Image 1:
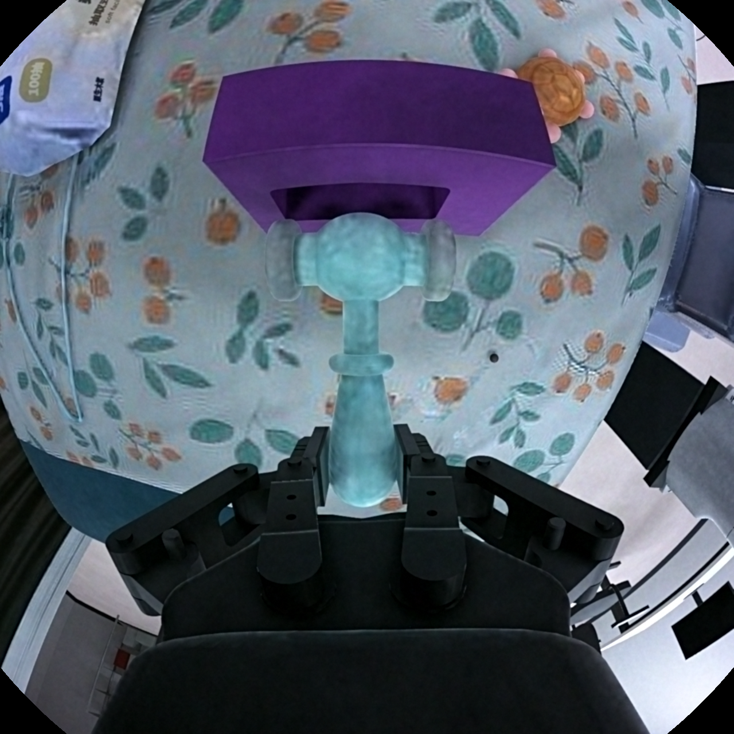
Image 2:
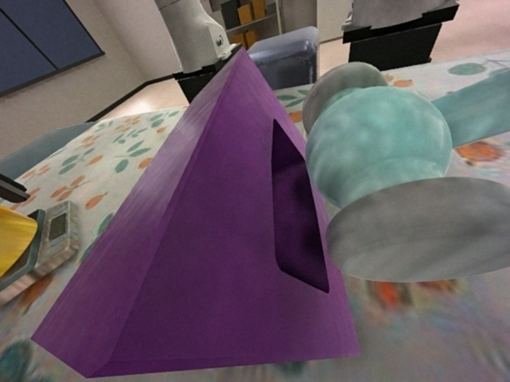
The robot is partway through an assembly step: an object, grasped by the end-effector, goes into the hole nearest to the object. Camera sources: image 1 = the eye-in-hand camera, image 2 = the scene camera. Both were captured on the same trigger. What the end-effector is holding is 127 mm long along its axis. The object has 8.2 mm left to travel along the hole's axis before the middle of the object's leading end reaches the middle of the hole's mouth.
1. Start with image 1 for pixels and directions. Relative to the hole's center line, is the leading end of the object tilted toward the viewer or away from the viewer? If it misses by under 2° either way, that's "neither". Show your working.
If it were straight, the object would be seen about 67° from end-on
It's seen about 72° from end-on
Its tail end leans 72 - 67 = 5° away from the viewer, so its leading end points toward the viewer
Answer: toward

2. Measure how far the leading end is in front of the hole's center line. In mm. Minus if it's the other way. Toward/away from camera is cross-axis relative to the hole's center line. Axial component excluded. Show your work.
Image 1: leading end at (360, 214), hole at (360, 203)
Image 2: leading end at (309, 173), hole at (297, 189)
Let g be the gap along the axis, d the offset away from image 1's camera, and s the offset to the right in image 1
s ≈ 0.1 mm
In image 1 it looks 4.9 mm out along the axis: 0.9 g + 0.43 d = 4.9
In image 2 it looks -4.0 mm across the axis (down is positive): 0.68 d - 0.74 s = -4.0
Solving: g = 8.2 mm, d = -5.8 mm
Answer: 5.8

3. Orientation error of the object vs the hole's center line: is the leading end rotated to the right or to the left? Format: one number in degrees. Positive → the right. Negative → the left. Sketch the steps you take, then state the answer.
Leading end at (360, 214)
50 mm back along its center line: (360, 334)
If it were straight, that would be at (361, 335)
The difference has a component of 1.2 px to the left
At about 2.52 px/mm, that's 1.2 / 2.52 = 0.5 mm
Its tail end leans asin(0.5 / 50) = 1° that way, so its leading end points to the right
Answer: 1
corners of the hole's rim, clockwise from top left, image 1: (266, 188), (453, 186), (433, 220), (287, 222)
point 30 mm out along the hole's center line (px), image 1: (360, 268)
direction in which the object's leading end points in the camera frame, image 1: [0.00, -0.99, -0.15]
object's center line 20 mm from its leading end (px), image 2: (368, 152)
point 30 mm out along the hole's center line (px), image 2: (377, 157)
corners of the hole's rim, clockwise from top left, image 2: (271, 113), (306, 161), (332, 296), (271, 266)
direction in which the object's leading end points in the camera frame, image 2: [-0.83, 0.31, 0.46]
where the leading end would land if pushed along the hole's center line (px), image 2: (290, 181)
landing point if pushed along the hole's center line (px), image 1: (360, 197)
